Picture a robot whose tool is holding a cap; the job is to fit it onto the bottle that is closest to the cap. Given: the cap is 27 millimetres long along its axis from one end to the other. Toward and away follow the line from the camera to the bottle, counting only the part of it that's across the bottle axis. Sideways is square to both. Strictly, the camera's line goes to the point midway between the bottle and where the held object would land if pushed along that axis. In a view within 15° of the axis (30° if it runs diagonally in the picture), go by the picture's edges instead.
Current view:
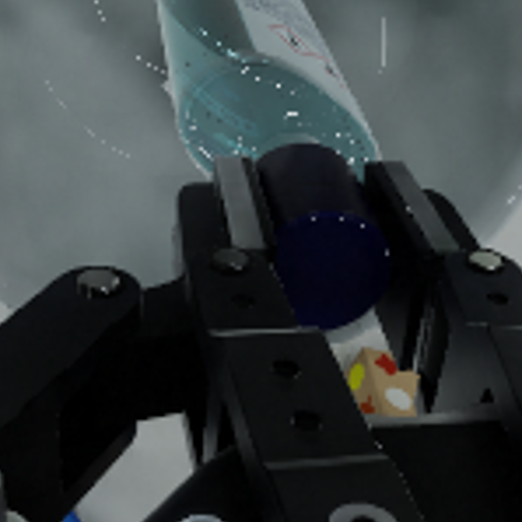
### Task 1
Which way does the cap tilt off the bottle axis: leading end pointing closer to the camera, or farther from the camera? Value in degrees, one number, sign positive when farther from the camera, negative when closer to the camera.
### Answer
5
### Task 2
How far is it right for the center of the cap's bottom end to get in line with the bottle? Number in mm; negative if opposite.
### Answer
0.6
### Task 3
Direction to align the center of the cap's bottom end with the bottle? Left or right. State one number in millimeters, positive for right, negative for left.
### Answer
0.6
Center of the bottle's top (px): (289, 165)
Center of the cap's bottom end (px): (297, 197)
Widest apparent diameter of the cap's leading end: 125 px
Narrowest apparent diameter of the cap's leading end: 106 px
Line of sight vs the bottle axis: 35°
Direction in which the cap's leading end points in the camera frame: [0.02, -0.42, 0.91]
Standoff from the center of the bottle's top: 11.0 mm
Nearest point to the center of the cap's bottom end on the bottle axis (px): (300, 195)
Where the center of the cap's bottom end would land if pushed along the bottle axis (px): (287, 166)
